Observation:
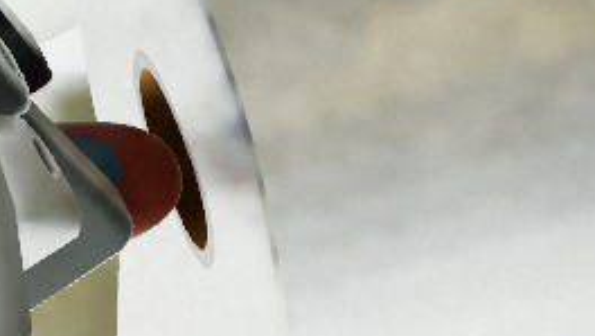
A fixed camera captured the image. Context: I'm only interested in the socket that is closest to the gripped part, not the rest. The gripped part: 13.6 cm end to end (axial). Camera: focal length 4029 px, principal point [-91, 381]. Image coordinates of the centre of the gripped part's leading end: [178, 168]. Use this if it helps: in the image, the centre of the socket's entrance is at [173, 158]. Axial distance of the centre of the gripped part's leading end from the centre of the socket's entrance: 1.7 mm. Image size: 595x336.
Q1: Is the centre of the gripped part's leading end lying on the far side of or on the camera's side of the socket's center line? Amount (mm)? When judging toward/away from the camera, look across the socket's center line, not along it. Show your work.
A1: Leading end at [178, 168], socket at [173, 158]
Gap along the axis ≈ 1.7 mm
Pushed straight in, it lands at [192, 164]
Its miss has a component of 16.7 px towards the camera
Scale that way ≈ 1.93 px/mm
Offset = 16.7 / 1.93 = 8.7 mm
=> Camera's side, 8.7 mm

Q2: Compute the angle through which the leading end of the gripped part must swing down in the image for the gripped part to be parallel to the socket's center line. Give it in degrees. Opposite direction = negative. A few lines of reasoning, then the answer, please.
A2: Leading end at [178, 168]
10 mm back along its center line: [99, 183]
If it were straight, that would be at [99, 190]
The difference has a component of 6.9 px up in the image
At about 8.47 px/mm, that's 6.9 / 8.47 = 0.8 mm
Its rear end leans asin(0.8 / 10) = 5° that way, so its leading end points down in the image
=> -5

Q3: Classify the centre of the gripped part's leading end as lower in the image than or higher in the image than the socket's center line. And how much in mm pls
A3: Lower, 1.3 mm

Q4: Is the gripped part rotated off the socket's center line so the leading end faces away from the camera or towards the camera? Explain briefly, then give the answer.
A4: Leading end at [178, 168]
10 mm back along its center line: [99, 183]
If it were straight, that would be at [99, 190]
The difference has a component of 1.7 px towards the camera
At about 1.78 px/mm, that's 1.7 / 1.78 = 1.0 mm
Its rear end leans asin(1.0 / 10) = 6° that way, so its leading end points away from the camera
=> Away
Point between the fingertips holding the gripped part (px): [13, 183]
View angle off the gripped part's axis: 71°
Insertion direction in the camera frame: [0.95, -0.27, 0.15]
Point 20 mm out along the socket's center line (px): [16, 202]
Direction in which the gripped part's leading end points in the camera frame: [0.95, -0.19, 0.25]
